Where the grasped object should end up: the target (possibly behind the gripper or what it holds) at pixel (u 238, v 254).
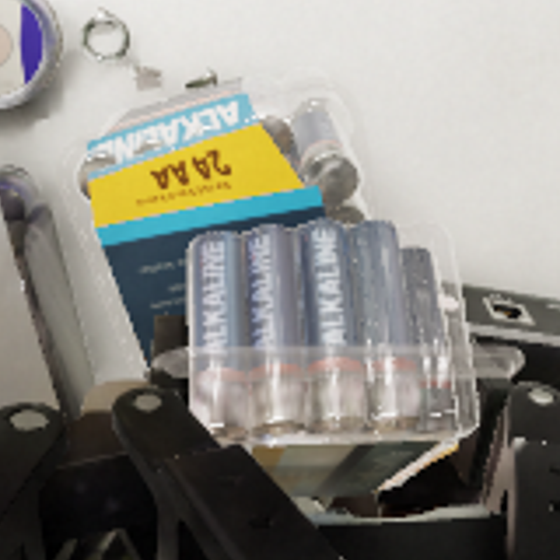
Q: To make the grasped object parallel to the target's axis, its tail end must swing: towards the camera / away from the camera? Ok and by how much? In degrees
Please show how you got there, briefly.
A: Leading end at (305, 288)
30 mm back along its center line: (314, 410)
If it were straight, that would be at (316, 359)
The difference has a component of 66.8 px away from the camera
At about 3.81 px/mm, that's 66.8 / 3.81 = 17.5 mm
Its tail end leans asin(17.5 / 30) = 36° that way, so its leading end points towards the camera
Answer: Towards, 36°

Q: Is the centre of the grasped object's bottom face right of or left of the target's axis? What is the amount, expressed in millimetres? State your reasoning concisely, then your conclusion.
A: Leading end at (305, 288), target at (238, 254)
Gap along the axis ≈ 23.9 mm
Pushed straight on, it lands at (299, 245)
Its miss has a component of 61.4 px right
Scale that way ≈ 3.75 px/mm
Offset = 61.4 / 3.75 = 16.4 mm
Answer: Right, 16.4 mm

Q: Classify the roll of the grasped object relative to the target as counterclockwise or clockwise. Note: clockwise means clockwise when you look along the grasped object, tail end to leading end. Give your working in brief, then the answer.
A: Across its leading end, its midline runs from (190, 289) to (416, 288)
Matched to the target, that would run from (195, 302) to (420, 274)
So it's rolled about 16° clockwise
Answer: Clockwise

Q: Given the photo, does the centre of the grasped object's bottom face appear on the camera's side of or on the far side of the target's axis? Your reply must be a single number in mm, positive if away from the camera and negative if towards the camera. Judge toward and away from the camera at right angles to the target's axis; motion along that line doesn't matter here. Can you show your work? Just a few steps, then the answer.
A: Leading end at (305, 288), target at (238, 254)
Gap along the axis ≈ 23.9 mm
Pushed straight on, it lands at (299, 245)
Its miss has a component of 4.5 px towards the camera
Scale that way ≈ 3.39 px/mm
Offset = 4.5 / 3.39 = 1.3 mm
Answer: -1.3

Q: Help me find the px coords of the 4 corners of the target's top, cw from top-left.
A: (67, 165), (344, 96), (388, 338), (151, 384)

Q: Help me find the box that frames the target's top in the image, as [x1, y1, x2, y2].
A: [67, 96, 388, 384]

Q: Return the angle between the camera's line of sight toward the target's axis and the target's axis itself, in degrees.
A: 26°

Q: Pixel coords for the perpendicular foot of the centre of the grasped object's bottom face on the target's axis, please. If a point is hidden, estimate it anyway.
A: (237, 297)
